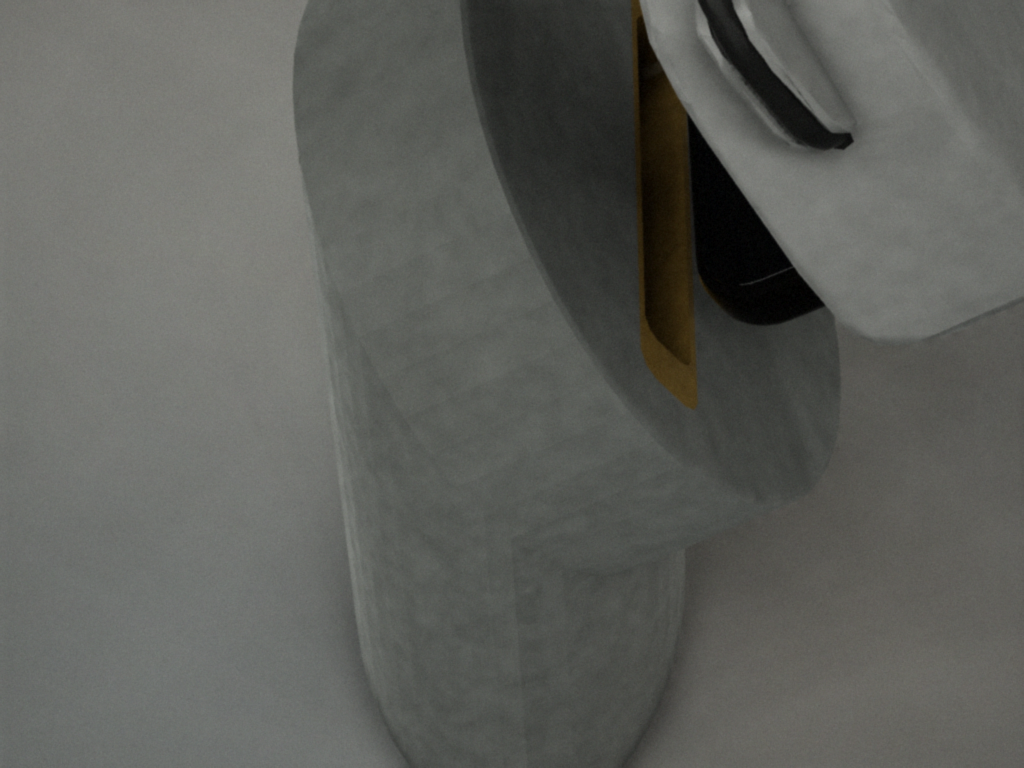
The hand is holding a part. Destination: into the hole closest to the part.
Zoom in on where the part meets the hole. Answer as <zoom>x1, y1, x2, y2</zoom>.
<zoom>390, 0, 960, 570</zoom>
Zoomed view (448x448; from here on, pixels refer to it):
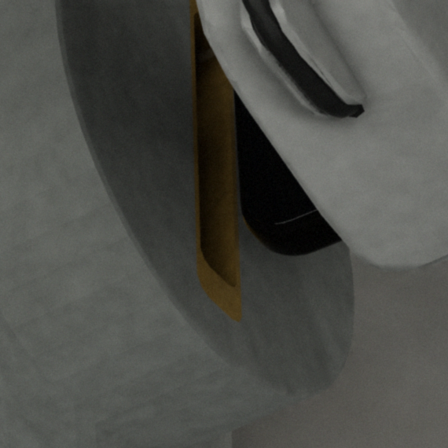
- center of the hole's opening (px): [214, 145]
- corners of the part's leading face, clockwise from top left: [226, 31], [247, 56], [260, 251], [238, 227]
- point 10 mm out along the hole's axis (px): [252, 127]
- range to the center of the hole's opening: 69.1 cm
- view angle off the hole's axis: 67°
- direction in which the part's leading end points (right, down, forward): [-0.85, 0.35, 0.40]
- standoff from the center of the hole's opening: 6.4 mm
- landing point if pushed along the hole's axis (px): [218, 150]

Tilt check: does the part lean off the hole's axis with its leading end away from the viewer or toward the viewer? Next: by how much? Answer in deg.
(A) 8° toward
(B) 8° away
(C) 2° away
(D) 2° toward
D

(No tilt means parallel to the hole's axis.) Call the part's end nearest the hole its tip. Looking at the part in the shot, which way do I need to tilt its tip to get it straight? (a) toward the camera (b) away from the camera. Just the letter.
b

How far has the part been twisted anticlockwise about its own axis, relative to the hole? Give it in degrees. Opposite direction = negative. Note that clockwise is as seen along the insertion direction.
1

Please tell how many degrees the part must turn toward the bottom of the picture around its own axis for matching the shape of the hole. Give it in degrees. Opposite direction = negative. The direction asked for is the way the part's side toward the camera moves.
-1
